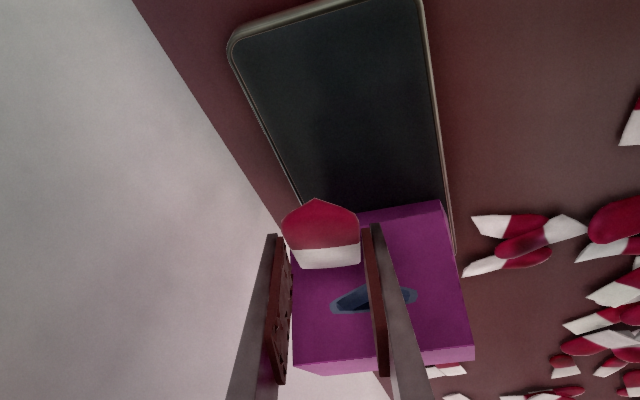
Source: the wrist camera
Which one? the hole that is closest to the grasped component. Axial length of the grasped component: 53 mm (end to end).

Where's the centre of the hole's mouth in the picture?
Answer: (371, 295)

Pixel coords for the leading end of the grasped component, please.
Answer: (330, 262)

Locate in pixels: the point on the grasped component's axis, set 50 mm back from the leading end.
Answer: (315, 209)

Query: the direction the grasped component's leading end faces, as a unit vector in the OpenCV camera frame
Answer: [0.11, 0.44, 0.89]

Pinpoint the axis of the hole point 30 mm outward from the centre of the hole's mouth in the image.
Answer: (352, 271)

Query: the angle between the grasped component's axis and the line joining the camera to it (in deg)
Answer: 18°

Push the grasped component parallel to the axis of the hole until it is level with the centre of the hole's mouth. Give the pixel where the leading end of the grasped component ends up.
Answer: (334, 266)

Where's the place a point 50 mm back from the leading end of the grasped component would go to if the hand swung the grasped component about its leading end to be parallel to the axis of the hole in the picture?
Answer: (280, 206)

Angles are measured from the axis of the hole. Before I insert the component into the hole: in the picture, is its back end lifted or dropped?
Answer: Dropped

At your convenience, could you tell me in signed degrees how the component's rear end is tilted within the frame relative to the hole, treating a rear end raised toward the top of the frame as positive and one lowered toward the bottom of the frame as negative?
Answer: -3°

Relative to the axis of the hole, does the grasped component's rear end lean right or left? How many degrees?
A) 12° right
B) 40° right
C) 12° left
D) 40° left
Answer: A

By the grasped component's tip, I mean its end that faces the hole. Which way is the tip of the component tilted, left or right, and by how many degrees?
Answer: Left, 12 degrees

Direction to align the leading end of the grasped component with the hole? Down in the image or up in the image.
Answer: down

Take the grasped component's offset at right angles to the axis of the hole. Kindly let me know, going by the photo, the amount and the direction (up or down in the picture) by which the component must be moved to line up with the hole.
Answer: Down, 13.5 mm
